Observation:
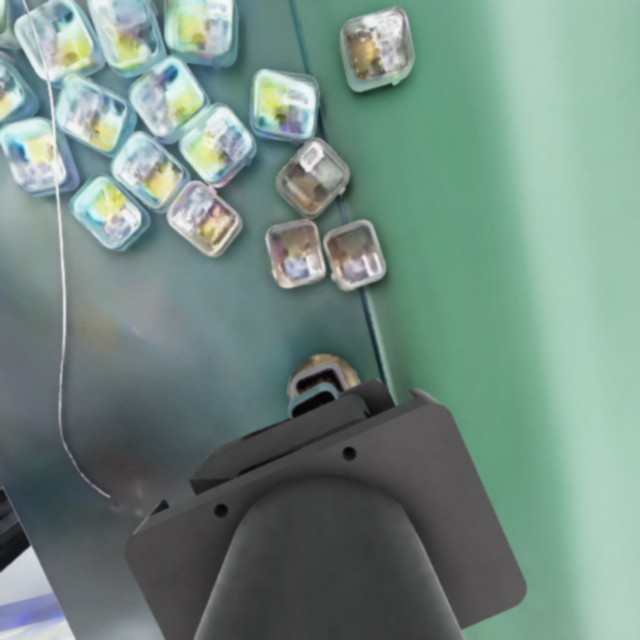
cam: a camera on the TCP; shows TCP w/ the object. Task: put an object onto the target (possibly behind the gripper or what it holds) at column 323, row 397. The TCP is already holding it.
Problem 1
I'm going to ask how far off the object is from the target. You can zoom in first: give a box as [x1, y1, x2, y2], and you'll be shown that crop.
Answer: [250, 320, 420, 490]
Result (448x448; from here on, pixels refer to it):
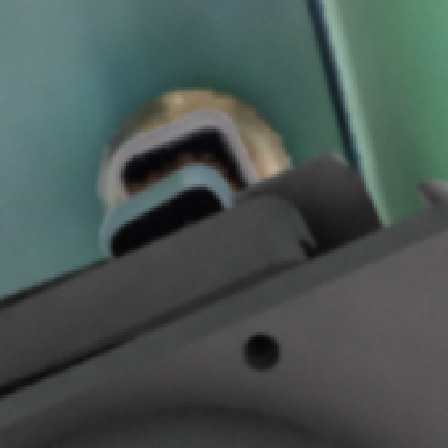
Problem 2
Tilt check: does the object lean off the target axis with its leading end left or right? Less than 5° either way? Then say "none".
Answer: none
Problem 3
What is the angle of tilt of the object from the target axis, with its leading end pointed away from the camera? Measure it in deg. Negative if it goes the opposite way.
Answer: -1.4
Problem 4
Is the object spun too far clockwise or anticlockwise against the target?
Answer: anticlockwise
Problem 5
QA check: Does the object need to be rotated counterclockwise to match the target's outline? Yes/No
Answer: No
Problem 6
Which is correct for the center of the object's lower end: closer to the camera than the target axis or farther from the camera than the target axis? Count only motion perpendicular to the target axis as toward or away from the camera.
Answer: farther
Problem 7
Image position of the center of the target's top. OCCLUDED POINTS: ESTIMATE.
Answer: (194, 204)
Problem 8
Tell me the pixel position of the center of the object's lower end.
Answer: (189, 247)
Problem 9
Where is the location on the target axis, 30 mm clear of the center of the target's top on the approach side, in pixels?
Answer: (198, 265)
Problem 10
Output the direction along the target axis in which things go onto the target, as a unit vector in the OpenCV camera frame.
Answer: [-0.01, -0.13, 0.99]
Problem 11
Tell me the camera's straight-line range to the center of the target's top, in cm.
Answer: 17.6 cm
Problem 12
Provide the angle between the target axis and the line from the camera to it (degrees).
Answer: 26.0
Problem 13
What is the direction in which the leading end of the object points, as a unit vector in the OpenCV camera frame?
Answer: [-0.03, -0.15, 0.99]
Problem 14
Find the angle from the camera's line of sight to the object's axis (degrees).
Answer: 31.1
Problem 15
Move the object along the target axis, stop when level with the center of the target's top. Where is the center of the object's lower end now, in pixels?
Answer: (189, 244)
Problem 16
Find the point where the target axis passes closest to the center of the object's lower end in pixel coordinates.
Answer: (195, 206)
